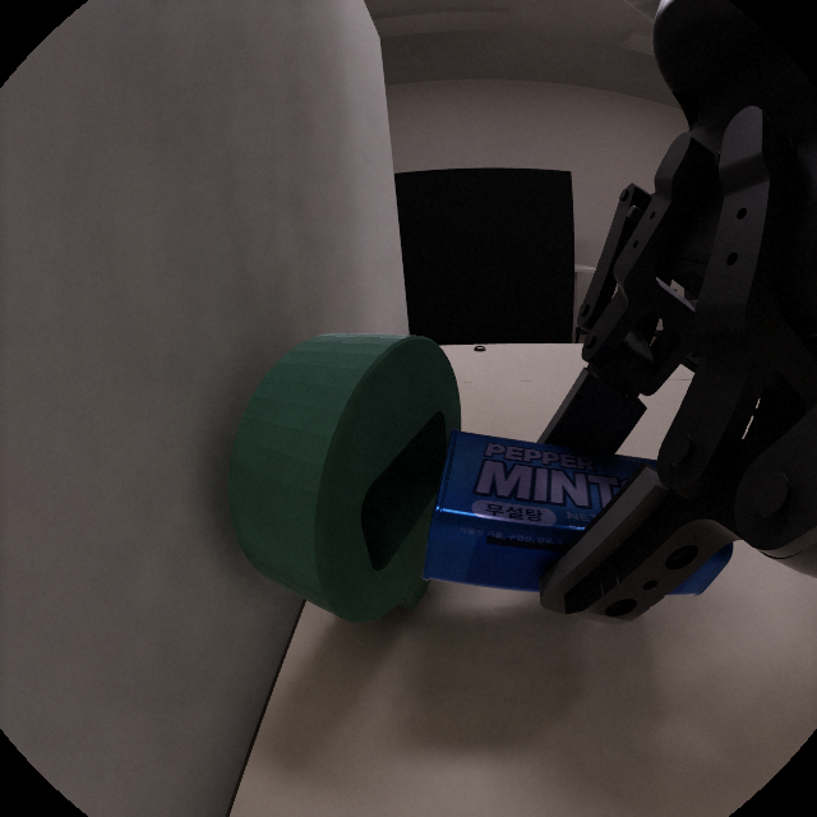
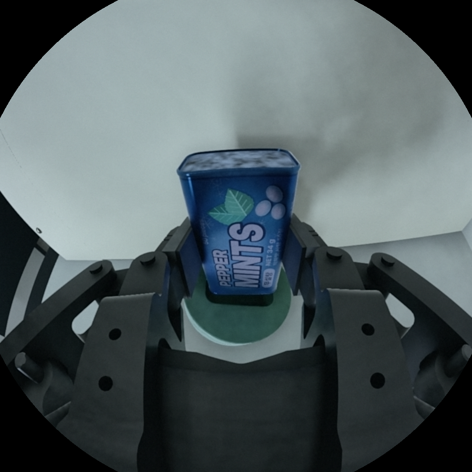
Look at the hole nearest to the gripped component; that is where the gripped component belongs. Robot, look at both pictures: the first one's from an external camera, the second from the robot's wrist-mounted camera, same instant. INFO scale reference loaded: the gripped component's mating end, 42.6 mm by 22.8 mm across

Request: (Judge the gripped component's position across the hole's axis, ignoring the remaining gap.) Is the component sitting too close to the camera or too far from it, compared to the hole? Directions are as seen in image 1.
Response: Too far
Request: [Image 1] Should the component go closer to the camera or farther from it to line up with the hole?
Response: Closer
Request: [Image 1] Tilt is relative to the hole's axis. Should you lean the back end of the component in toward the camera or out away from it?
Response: toward
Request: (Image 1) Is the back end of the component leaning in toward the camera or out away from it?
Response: away
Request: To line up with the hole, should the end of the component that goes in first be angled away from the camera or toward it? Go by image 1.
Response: away
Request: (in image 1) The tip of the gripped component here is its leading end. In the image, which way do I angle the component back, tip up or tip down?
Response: Tip up
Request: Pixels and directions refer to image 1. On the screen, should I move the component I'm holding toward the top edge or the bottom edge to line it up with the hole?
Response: top
